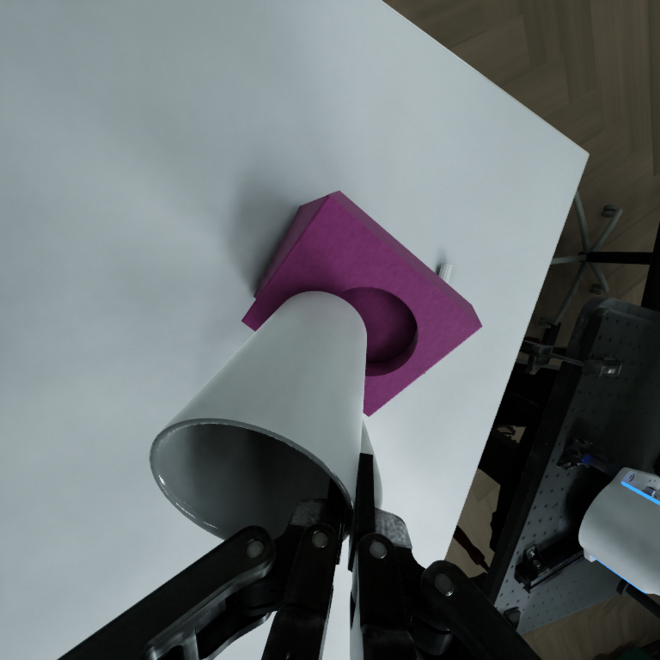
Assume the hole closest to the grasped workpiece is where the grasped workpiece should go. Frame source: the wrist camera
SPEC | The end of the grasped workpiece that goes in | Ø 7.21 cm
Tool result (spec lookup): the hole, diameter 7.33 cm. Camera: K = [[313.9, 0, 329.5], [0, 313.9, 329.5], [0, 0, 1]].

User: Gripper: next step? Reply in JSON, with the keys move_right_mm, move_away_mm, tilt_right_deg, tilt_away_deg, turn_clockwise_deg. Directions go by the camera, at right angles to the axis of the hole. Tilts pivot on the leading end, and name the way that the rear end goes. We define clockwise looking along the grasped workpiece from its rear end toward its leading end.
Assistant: {"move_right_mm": 32.0, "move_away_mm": -10.7, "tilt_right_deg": -1, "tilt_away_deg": -2, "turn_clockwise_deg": 0}

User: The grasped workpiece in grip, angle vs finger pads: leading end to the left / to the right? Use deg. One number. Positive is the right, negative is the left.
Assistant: 4

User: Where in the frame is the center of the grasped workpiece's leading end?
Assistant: (319, 334)

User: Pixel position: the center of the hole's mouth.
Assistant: (366, 334)

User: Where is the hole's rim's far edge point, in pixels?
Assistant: (350, 372)

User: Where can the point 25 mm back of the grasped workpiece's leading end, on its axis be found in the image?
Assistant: (311, 353)

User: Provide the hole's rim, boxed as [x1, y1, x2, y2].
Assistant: [317, 286, 418, 376]

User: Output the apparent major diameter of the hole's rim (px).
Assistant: 101

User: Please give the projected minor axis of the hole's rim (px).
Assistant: 88

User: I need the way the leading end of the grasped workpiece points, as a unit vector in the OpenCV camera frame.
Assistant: [0.20, -0.49, 0.85]

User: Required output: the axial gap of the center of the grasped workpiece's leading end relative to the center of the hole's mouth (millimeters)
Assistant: 4.5

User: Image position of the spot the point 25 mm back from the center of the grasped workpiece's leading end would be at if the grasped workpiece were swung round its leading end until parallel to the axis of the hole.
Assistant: (311, 352)

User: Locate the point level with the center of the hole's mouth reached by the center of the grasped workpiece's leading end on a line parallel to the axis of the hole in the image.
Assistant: (321, 331)

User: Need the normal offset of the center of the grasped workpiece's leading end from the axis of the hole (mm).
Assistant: 33.7

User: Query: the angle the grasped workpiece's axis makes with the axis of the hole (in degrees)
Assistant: 2
